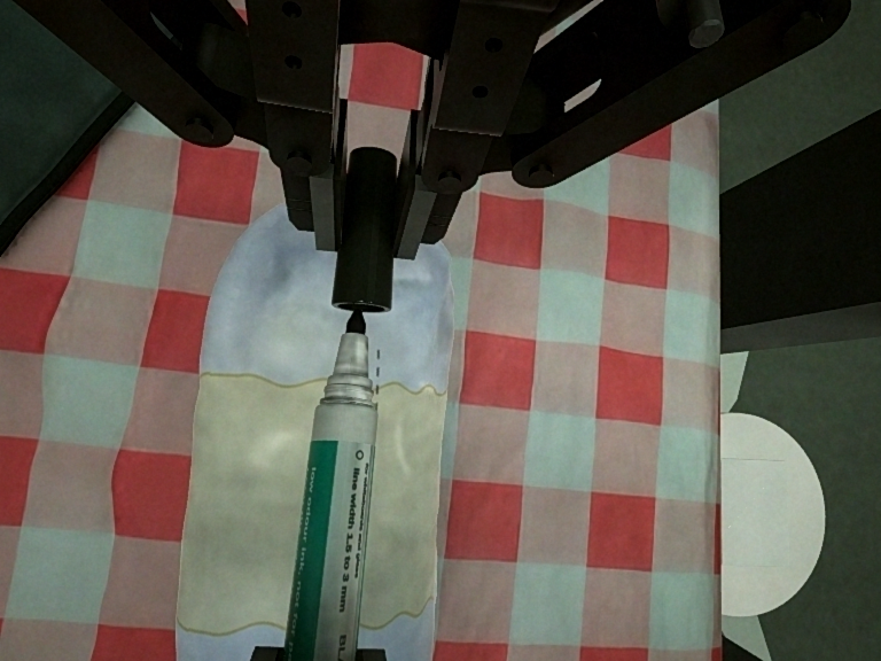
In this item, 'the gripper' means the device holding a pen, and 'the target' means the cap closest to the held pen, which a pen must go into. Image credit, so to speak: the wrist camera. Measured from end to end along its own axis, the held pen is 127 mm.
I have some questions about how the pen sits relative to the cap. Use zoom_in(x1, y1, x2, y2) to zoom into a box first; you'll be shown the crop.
zoom_in(290, 280, 420, 410)
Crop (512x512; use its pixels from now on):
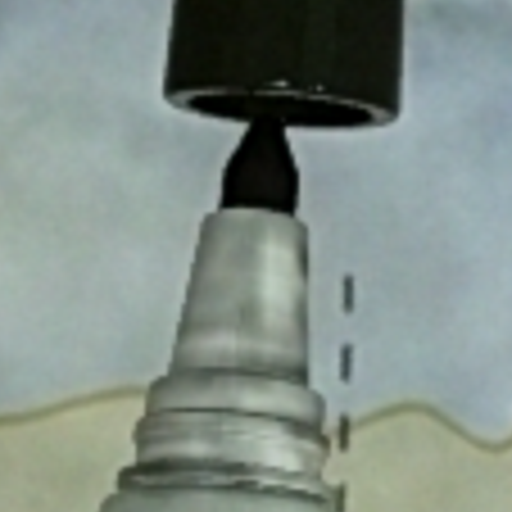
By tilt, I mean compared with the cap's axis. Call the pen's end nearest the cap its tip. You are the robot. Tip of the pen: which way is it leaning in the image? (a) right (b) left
a
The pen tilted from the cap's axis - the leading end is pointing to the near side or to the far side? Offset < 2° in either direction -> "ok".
far side
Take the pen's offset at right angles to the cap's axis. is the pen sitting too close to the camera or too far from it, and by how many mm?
too close to the camera, 3.5 mm
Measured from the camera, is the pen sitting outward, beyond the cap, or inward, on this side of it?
Inward
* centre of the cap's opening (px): (281, 110)
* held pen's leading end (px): (267, 117)
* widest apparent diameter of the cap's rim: 186 px
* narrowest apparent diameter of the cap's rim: 29 px
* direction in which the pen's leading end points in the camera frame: [0.05, -0.95, 0.32]
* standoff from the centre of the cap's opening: 1.1 mm
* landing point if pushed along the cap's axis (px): (269, 101)
